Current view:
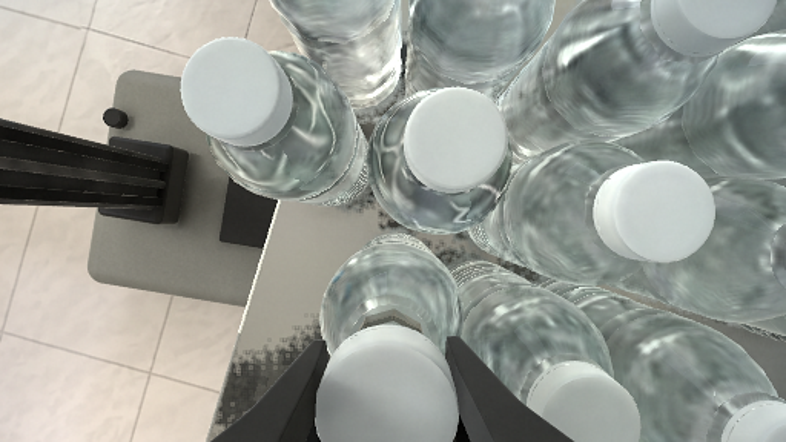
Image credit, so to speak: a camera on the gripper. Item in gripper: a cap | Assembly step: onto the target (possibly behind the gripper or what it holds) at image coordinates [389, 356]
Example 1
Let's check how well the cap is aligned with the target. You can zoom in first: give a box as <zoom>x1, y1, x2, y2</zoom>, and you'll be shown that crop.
<zoom>290, 212, 520, 442</zoom>
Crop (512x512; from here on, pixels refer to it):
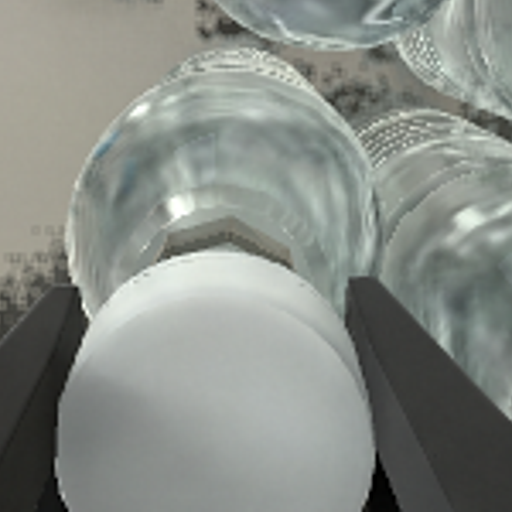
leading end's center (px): [217, 392]
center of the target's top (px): [220, 321]
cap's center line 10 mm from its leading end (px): [215, 433]
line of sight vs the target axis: 16 deg
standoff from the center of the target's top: 30.1 mm
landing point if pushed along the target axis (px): [223, 309]

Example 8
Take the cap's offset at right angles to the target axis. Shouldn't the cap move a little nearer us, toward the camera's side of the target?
No

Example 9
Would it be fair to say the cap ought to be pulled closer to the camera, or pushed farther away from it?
pushed

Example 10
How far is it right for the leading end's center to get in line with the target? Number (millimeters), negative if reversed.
-0.3
